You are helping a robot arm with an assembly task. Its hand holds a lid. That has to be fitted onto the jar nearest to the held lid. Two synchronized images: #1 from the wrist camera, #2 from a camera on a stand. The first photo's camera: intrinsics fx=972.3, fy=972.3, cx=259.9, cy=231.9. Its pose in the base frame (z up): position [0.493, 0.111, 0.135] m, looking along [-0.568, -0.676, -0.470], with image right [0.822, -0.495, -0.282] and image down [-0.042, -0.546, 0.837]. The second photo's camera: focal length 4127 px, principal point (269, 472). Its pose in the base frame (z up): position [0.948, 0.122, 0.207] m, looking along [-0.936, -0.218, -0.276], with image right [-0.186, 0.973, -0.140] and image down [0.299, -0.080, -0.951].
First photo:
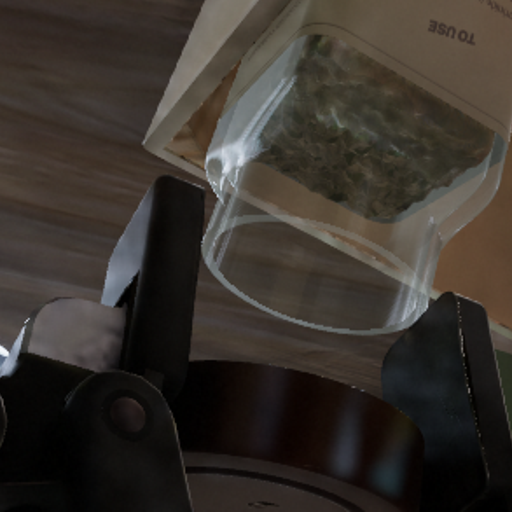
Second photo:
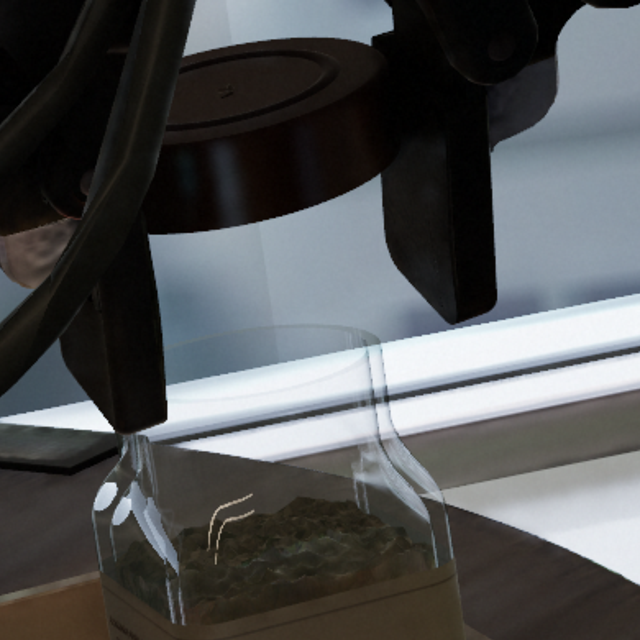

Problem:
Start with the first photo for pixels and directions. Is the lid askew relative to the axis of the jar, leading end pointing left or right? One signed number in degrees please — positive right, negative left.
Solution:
-6
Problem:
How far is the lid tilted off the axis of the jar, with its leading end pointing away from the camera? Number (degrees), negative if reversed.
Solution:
+2
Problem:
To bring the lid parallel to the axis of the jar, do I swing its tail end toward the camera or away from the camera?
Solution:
away
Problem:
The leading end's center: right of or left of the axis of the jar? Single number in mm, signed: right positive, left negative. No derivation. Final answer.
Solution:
+0.4
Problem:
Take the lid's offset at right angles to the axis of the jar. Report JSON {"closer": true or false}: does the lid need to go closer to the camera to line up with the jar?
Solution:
{"closer": false}
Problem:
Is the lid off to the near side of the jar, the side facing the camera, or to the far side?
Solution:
near
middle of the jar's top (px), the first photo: (312, 279)
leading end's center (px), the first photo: (272, 423)
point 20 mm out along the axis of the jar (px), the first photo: (279, 390)
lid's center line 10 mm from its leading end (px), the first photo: (260, 490)
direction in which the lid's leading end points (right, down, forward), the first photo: [0.17, -0.85, 0.50]
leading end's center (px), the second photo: (242, 175)
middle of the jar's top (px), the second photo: (244, 362)
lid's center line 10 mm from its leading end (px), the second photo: (227, 106)
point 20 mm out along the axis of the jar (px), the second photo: (223, 223)
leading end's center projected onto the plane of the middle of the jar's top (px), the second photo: (270, 367)
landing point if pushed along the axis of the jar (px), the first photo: (319, 264)
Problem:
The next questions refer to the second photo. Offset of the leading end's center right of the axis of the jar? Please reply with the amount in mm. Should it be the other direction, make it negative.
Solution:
+3.5
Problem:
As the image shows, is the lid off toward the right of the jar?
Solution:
Yes
